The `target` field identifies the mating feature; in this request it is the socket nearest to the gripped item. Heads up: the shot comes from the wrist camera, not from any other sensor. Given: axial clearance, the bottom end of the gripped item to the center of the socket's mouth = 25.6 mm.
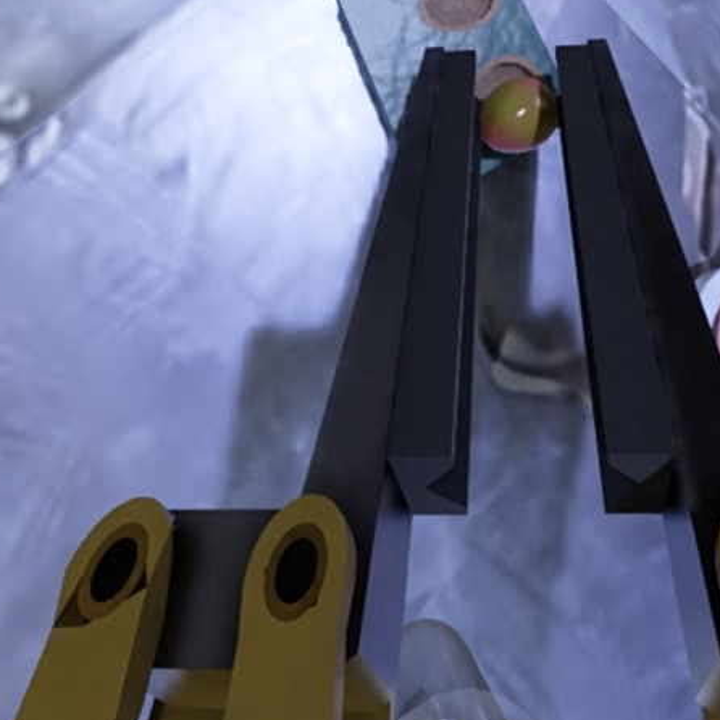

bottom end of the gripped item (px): [516, 117]
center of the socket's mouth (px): [506, 97]
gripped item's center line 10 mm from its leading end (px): [526, 109]
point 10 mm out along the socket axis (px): [515, 97]
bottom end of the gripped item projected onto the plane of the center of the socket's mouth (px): [492, 114]

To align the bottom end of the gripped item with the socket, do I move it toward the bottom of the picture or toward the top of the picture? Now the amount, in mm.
up, 4.5 mm

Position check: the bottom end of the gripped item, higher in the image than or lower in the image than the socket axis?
lower

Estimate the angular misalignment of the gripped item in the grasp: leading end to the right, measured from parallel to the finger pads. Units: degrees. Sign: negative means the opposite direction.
-15

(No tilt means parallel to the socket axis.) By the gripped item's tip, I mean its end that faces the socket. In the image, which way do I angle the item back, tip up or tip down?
Tip up

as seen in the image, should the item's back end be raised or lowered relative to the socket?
it should be lowered.
